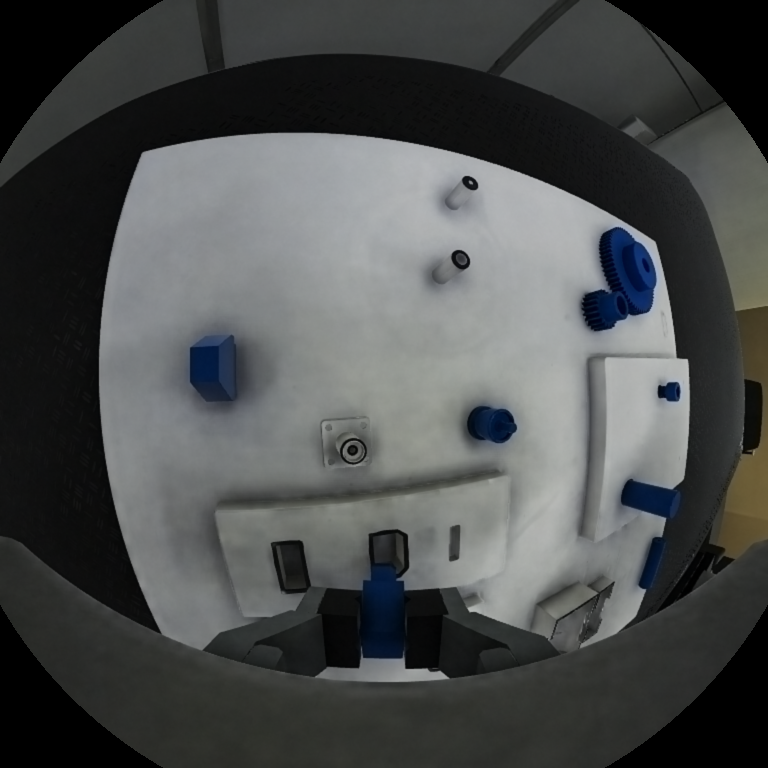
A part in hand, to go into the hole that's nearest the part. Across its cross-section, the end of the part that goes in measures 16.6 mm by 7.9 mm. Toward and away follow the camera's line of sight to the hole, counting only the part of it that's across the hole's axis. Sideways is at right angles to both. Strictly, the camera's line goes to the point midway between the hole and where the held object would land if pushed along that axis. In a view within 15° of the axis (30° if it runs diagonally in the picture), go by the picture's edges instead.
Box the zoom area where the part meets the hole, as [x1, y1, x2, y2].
[300, 520, 470, 690]
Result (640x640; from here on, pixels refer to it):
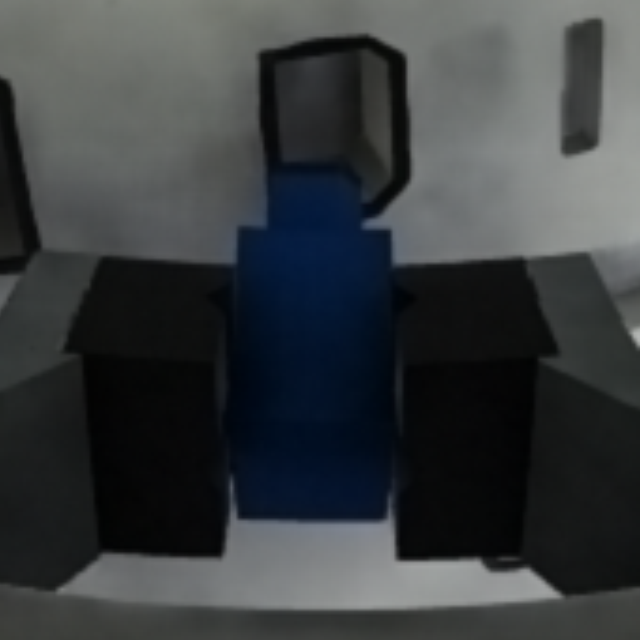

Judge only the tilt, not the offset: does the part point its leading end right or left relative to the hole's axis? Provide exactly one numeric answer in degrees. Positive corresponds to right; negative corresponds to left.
21

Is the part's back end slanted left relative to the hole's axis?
Yes

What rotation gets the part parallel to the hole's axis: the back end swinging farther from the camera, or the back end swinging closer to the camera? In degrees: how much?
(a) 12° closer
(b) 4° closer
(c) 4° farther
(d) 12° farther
a

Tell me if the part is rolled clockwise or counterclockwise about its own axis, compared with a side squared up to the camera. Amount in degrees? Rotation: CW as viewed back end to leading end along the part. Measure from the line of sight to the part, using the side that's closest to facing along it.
0°

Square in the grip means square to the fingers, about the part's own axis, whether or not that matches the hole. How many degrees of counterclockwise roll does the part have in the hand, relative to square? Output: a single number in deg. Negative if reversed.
0

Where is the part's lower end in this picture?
[316, 218]

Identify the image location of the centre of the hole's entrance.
[337, 135]

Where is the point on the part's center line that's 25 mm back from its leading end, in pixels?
[311, 458]

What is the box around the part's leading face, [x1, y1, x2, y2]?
[270, 162, 361, 266]

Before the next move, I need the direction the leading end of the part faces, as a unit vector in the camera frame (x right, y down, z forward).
[0.01, -0.30, 0.96]

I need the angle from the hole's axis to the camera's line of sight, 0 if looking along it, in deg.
34°

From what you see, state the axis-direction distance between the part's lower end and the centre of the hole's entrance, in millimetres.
13.2 mm

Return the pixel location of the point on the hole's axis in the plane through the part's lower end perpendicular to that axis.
[376, 203]

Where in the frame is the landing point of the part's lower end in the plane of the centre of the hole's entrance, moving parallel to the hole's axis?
[282, 148]
